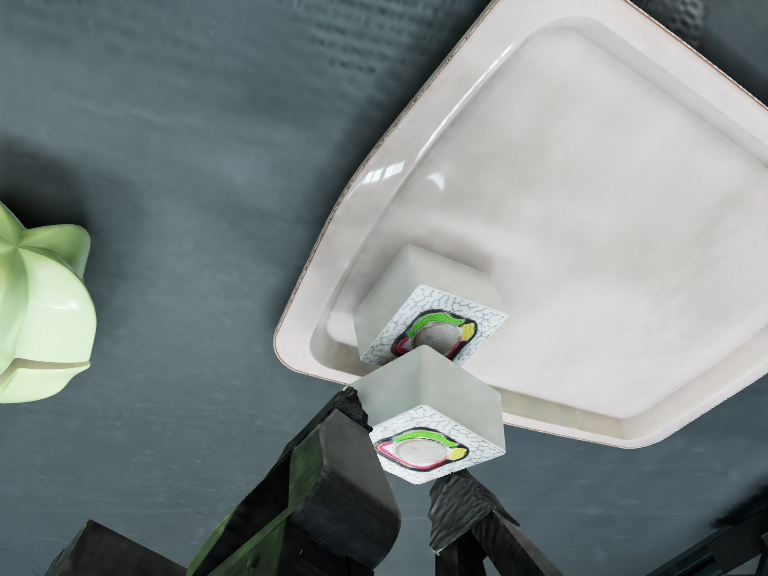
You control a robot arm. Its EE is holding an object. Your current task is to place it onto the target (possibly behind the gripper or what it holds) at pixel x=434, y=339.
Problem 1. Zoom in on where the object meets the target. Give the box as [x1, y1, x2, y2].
[230, 190, 550, 510]
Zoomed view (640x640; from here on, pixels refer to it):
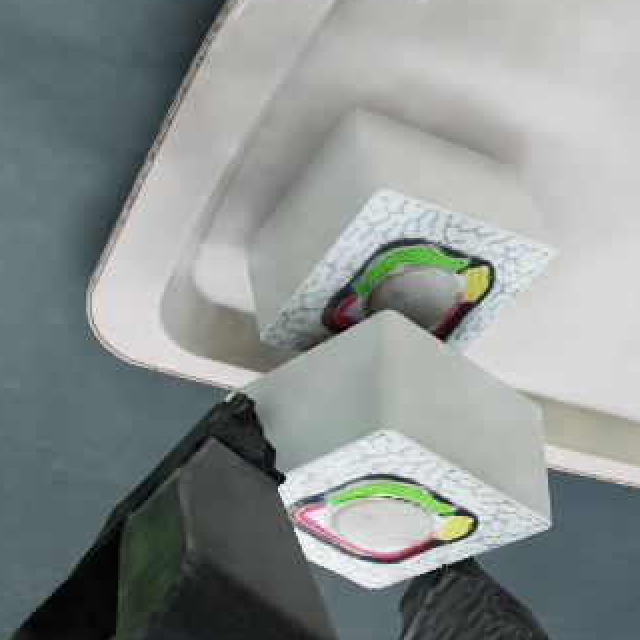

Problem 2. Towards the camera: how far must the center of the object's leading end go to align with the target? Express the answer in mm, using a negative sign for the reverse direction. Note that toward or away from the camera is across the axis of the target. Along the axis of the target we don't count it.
9

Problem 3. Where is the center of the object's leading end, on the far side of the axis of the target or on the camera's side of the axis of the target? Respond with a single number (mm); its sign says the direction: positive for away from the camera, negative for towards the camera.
9

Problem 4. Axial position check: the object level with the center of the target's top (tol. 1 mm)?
no

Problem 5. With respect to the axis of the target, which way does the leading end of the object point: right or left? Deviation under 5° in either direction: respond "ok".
right

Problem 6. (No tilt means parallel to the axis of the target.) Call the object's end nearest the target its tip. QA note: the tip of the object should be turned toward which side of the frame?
Left
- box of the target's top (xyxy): [256, 188, 564, 390]

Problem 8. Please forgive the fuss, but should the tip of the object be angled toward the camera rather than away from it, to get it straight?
No

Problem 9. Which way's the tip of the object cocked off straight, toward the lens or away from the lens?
Toward
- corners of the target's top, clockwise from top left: [381, 188], [564, 252], [432, 390], [256, 345]
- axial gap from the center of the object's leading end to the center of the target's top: 11 mm

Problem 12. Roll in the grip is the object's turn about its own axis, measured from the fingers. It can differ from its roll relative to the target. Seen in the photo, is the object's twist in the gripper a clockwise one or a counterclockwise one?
It's a clockwise twist.

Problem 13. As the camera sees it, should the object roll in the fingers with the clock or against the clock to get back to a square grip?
against the clock
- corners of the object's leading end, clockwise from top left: [221, 393], [389, 302], [545, 405], [376, 478]
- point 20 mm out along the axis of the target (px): [441, 396]
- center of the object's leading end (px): [382, 399]
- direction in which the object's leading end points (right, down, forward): [0.06, -0.74, 0.67]
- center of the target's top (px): [409, 299]
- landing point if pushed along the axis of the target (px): [367, 347]

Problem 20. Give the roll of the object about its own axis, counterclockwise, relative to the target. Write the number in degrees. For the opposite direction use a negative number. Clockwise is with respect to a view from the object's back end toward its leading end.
-12

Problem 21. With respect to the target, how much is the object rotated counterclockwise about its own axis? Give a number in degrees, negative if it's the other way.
-12
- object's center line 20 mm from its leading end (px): [380, 513]
